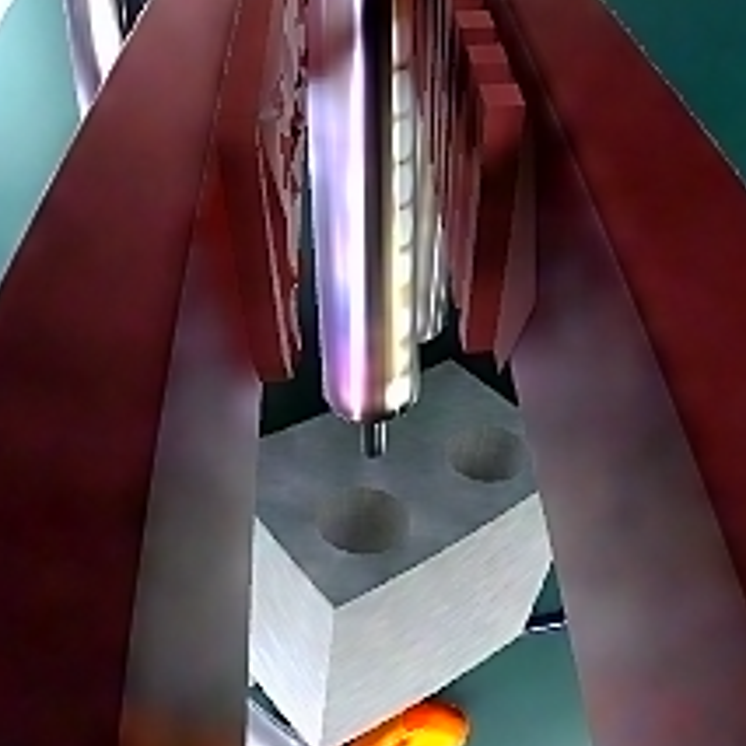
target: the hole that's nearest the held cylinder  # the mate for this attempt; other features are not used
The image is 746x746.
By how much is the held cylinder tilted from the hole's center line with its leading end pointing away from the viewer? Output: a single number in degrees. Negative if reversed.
0

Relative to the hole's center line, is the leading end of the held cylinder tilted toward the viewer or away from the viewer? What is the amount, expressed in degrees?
0°

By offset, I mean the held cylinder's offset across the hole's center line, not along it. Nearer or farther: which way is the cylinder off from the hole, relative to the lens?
Farther

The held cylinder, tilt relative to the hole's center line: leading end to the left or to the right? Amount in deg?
Right, 6°

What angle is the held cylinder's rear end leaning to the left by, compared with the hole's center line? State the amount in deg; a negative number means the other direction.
6

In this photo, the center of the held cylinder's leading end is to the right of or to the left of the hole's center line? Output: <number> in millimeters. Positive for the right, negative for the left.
0

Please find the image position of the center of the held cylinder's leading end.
[373, 451]

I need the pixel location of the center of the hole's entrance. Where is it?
[362, 519]

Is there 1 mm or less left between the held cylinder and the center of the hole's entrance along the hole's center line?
No

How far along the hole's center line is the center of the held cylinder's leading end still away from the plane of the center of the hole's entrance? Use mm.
12 mm

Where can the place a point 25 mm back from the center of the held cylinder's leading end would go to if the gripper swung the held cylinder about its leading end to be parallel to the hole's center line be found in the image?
[390, 304]

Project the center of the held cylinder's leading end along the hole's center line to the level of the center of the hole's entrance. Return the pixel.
[366, 507]
